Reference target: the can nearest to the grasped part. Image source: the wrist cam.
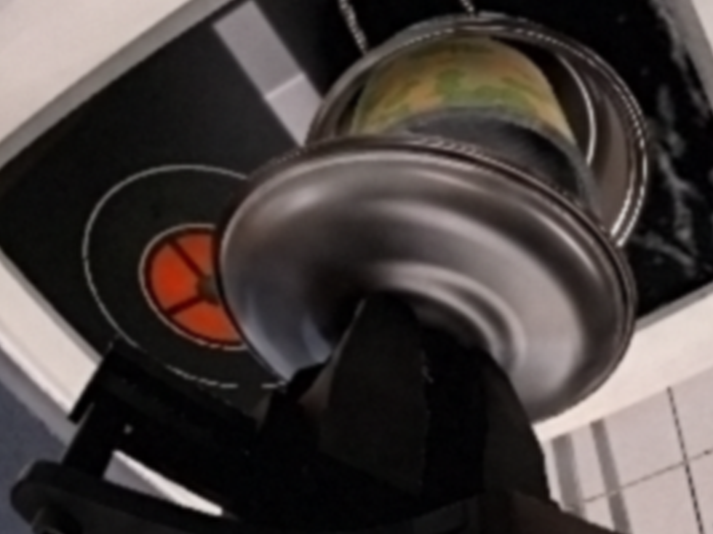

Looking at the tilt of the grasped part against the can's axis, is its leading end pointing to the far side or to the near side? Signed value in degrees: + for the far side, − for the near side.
-6
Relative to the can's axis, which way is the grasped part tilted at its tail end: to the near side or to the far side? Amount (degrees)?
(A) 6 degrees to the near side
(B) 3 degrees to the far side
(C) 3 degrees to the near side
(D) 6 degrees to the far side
D
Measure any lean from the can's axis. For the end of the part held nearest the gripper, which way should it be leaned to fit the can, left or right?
right
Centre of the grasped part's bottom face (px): (415, 314)
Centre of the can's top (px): (466, 232)
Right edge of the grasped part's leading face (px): (633, 327)
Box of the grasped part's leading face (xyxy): [213, 131, 636, 432]
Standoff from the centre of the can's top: 27 mm
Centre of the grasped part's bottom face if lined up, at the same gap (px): (473, 305)
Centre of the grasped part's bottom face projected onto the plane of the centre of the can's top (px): (417, 241)
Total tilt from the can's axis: 11 degrees
